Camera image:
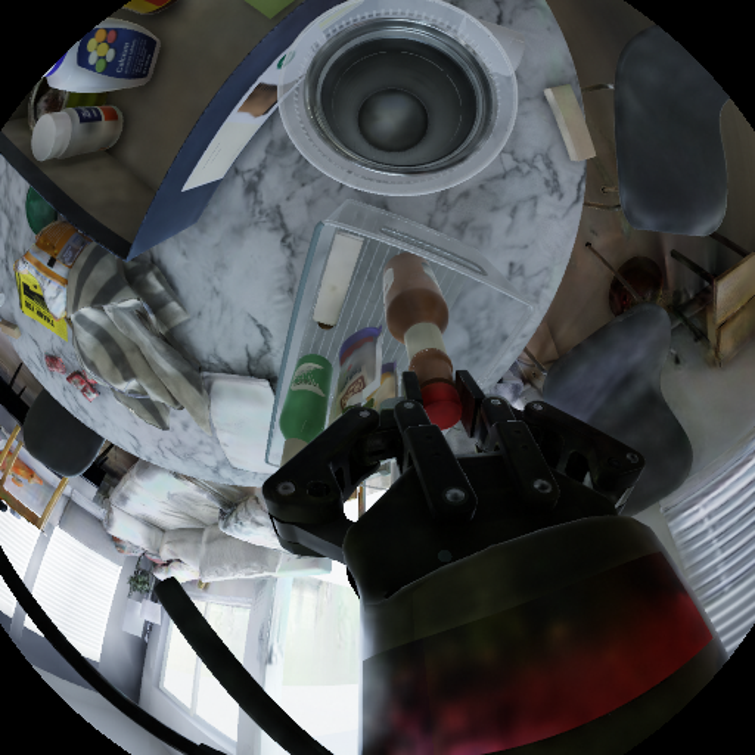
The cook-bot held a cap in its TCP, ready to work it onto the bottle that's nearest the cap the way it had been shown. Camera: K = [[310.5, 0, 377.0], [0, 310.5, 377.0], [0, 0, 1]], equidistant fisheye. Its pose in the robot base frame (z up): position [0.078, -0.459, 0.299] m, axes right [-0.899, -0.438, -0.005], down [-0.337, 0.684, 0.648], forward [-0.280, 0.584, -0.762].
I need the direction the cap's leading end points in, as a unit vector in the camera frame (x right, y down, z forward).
[0.00, -0.65, 0.76]
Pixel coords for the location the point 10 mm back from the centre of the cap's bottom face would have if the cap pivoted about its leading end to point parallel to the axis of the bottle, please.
(438, 413)
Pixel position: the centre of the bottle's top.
(435, 393)
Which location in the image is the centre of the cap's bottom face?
(436, 399)
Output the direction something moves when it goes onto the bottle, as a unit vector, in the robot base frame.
[0.00, 0.00, -1.00]
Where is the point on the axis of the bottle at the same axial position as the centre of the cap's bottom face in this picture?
(436, 397)
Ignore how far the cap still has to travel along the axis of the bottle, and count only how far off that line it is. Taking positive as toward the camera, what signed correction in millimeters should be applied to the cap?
+2 mm
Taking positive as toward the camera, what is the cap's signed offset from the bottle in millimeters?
-2 mm
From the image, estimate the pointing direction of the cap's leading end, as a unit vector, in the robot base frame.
[0.01, -0.01, -1.00]
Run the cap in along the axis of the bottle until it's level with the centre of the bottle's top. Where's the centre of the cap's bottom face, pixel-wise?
(435, 395)
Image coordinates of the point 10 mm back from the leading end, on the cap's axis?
(438, 413)
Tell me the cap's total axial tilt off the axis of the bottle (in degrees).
1°
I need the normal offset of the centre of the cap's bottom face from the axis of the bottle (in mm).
2 mm
